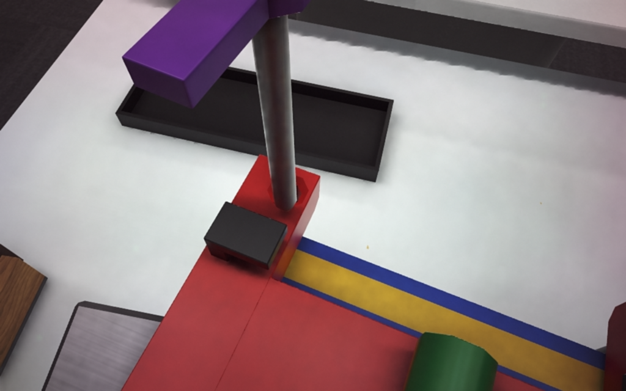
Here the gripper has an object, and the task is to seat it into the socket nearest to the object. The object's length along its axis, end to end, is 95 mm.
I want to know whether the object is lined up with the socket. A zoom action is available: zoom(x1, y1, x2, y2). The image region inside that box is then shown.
zoom(210, 130, 350, 270)
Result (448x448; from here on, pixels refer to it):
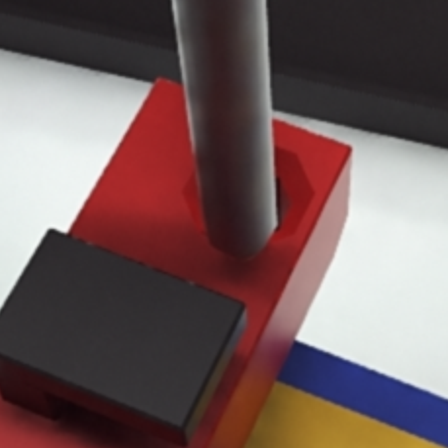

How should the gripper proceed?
Shift the object 0.9 mm right and 6.9 mm away from the camera. Then guide it straight in.
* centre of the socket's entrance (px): [248, 192]
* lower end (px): [242, 252]
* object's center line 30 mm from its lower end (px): [222, 44]
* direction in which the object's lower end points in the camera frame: [-0.01, 0.52, 0.85]
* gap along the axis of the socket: 1.3 mm
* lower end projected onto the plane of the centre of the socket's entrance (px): [242, 259]
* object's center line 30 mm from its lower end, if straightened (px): [228, 50]
